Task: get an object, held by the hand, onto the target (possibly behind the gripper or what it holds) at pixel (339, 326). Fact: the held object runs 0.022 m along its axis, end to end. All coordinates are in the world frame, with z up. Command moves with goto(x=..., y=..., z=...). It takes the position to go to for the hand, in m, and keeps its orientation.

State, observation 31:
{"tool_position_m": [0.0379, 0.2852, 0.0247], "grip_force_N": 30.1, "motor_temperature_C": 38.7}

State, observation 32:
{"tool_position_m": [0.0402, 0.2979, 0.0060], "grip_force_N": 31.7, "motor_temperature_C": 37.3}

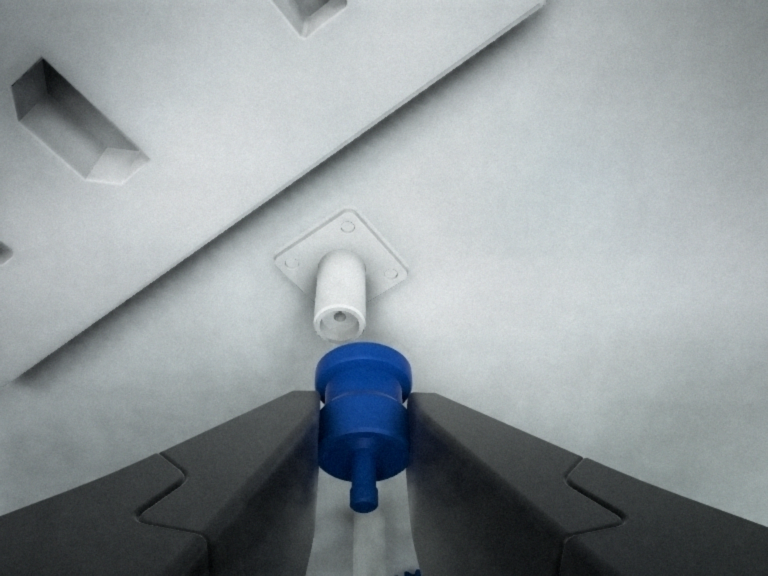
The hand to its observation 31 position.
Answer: goto(x=0.0379, y=0.2852, z=0.0247)
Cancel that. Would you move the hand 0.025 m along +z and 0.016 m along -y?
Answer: goto(x=0.0402, y=0.2819, z=0.0310)
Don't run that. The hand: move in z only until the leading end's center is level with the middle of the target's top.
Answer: goto(x=0.0402, y=0.2979, z=-0.0017)
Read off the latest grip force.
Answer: 31.7 N
